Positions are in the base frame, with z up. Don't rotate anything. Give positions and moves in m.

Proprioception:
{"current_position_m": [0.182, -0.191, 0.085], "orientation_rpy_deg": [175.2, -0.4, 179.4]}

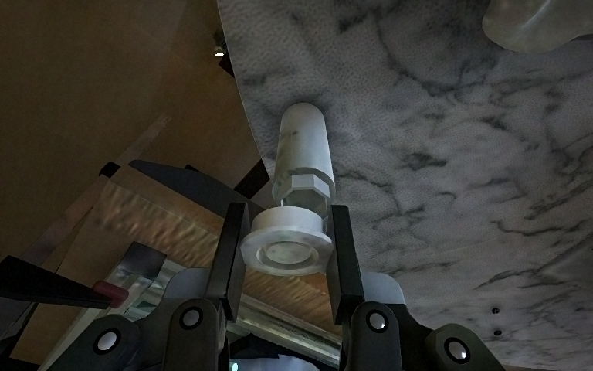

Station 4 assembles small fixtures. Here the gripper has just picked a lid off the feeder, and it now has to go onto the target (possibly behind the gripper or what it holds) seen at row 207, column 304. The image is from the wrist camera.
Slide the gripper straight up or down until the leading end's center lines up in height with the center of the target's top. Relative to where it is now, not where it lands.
[0.000, 0.000, -0.011]
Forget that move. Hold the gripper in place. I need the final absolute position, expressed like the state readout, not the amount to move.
[0.182, -0.191, 0.085]
